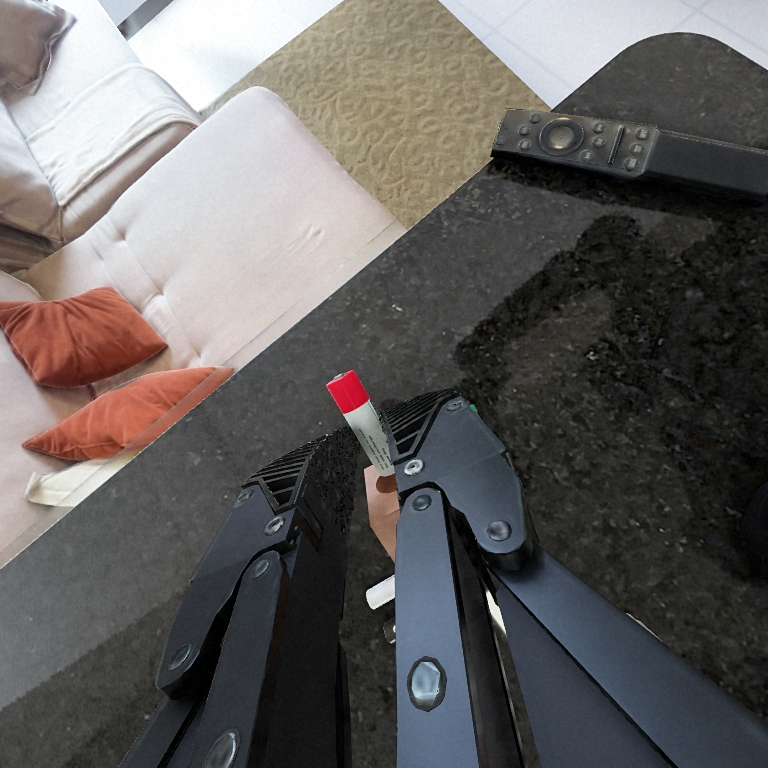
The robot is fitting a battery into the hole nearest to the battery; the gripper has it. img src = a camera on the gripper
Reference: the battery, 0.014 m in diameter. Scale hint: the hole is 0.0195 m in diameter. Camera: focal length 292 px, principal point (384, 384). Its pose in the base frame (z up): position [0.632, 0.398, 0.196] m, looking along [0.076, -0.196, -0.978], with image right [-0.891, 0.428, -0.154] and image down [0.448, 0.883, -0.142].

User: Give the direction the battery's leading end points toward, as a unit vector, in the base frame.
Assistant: [-0.03, 0.93, -0.37]
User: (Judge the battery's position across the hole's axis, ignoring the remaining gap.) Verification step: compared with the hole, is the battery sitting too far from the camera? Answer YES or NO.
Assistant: YES
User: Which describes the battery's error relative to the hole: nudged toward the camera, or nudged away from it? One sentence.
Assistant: It's nudged away from the camera.
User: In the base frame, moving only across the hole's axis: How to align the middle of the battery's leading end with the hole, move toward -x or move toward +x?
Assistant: +x
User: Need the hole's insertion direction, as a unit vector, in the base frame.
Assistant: [0.00, 0.88, -0.47]
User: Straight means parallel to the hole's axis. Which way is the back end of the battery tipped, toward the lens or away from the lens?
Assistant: Away from the lens
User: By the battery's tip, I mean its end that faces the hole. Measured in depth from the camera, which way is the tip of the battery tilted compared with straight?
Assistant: Toward the camera
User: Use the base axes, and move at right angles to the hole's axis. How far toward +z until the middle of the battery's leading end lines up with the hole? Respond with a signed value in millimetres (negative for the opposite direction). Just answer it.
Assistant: 2
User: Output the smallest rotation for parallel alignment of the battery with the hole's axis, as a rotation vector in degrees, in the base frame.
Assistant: [-6, -1, -1]
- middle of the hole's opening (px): (394, 477)
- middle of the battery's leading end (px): (392, 466)
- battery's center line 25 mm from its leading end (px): (366, 422)
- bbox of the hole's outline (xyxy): [375, 463, 413, 493]
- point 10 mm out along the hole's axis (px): (384, 461)
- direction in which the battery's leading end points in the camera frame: [0.48, 0.86, 0.18]
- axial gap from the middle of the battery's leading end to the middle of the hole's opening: 4 mm
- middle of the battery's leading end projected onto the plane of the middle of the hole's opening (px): (396, 473)
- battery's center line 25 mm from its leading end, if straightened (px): (367, 424)
